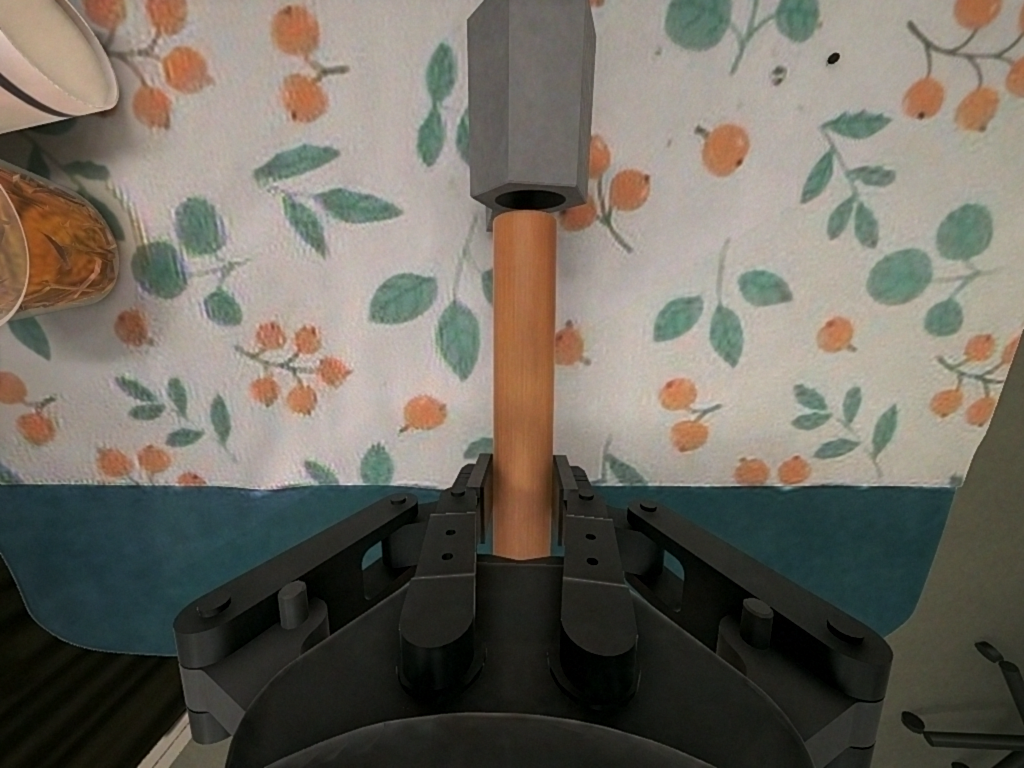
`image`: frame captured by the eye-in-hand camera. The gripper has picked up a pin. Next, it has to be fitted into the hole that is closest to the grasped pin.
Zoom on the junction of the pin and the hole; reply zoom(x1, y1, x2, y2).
zoom(320, 50, 650, 380)
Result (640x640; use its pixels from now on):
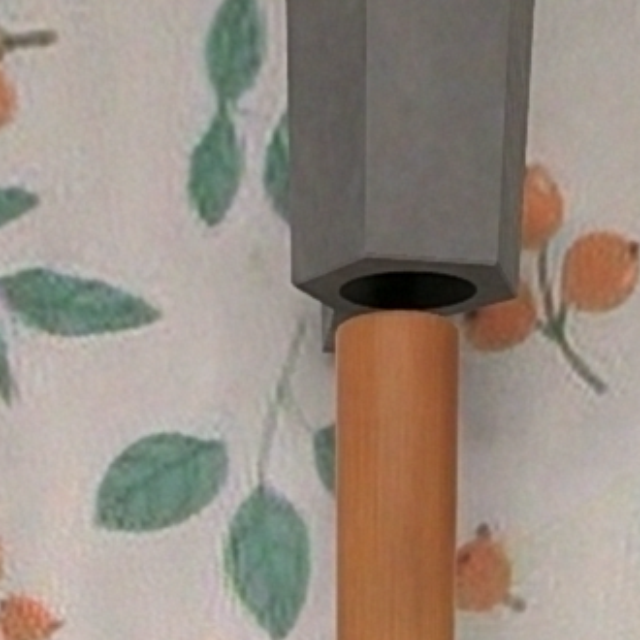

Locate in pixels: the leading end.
[397, 330]

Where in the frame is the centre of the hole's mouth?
[407, 292]

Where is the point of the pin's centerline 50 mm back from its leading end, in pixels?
[395, 577]

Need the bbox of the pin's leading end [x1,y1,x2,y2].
[335, 308, 460, 348]

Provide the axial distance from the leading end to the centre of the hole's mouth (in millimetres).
7 mm

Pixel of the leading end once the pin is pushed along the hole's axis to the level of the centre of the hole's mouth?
[398, 294]

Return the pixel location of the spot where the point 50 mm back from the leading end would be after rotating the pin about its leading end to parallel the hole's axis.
[393, 575]

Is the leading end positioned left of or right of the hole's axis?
left

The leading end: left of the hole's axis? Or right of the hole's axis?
left

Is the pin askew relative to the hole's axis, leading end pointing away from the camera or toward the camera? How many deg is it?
away, 5 degrees
